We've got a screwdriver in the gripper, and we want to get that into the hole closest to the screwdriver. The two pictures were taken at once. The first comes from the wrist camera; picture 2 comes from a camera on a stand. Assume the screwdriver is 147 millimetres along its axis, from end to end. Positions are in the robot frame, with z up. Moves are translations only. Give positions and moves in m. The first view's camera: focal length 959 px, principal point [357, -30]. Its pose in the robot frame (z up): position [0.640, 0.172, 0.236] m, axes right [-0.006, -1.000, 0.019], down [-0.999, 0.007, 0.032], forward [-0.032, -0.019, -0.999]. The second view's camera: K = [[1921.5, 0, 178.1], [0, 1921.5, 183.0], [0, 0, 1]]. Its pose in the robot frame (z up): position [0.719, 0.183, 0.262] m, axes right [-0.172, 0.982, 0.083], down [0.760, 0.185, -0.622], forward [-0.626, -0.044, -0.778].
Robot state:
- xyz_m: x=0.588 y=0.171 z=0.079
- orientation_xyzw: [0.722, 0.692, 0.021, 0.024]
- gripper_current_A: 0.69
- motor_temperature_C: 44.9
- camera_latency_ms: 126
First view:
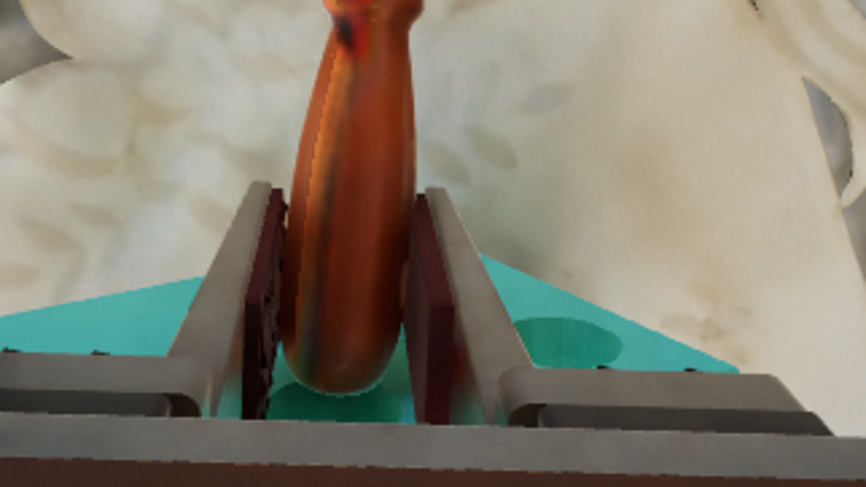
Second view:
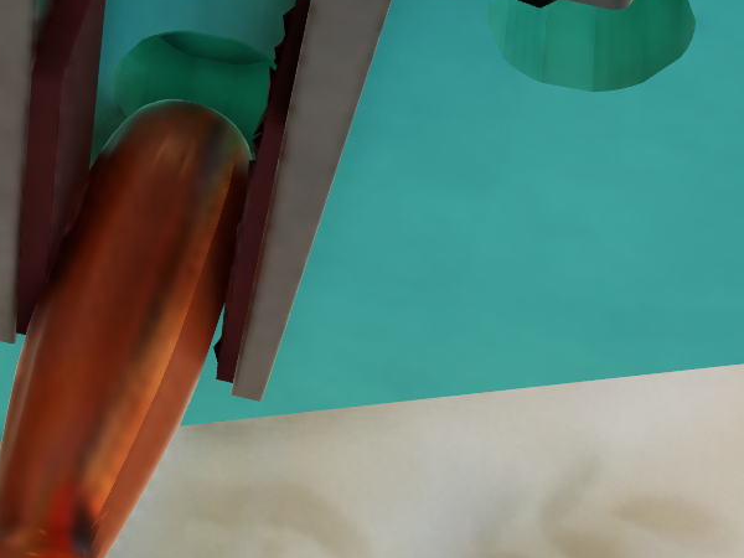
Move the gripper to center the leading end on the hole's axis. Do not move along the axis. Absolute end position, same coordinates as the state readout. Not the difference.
x=0.588 y=0.171 z=0.082
